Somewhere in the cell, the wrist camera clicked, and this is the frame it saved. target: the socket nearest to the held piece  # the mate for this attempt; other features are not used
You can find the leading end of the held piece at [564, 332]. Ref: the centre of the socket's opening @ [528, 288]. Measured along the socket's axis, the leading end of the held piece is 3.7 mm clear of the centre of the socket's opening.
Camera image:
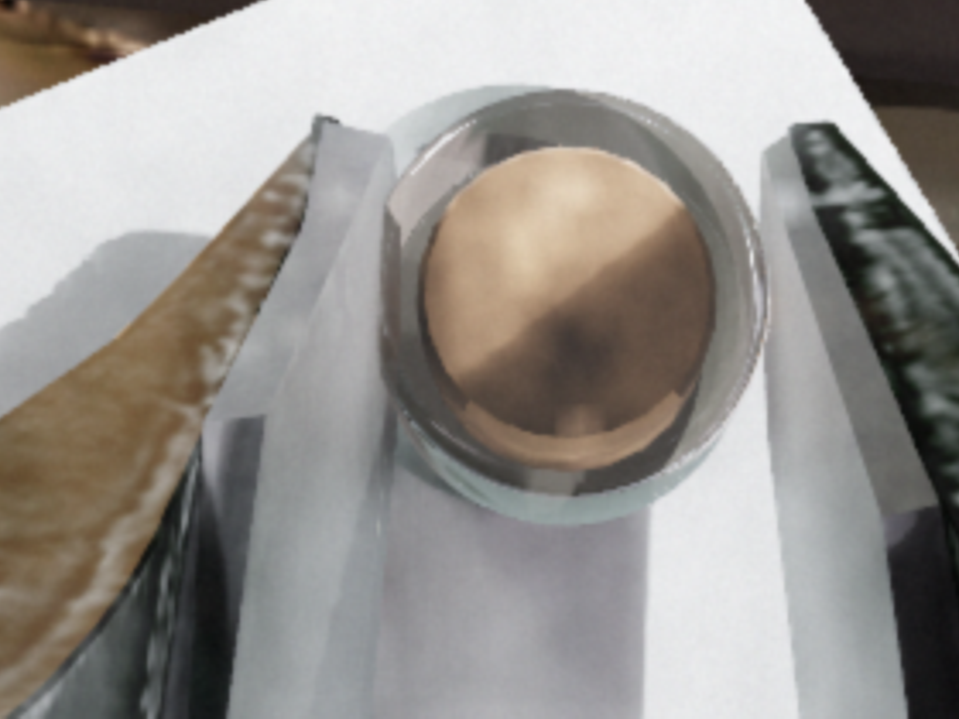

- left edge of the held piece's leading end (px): [379, 328]
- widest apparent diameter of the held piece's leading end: 376 px
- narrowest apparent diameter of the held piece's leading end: 368 px
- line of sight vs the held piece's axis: 10°
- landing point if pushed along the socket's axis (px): [553, 347]
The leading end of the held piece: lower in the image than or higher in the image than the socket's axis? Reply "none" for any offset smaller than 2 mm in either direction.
lower
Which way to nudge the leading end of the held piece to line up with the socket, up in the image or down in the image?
up
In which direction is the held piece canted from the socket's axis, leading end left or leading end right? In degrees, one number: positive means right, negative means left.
11
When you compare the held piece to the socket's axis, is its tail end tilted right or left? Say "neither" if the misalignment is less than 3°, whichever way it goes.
left
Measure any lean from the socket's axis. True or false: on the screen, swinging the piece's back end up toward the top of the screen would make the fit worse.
False
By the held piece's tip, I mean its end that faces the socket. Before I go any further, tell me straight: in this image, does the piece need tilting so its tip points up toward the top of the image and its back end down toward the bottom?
No
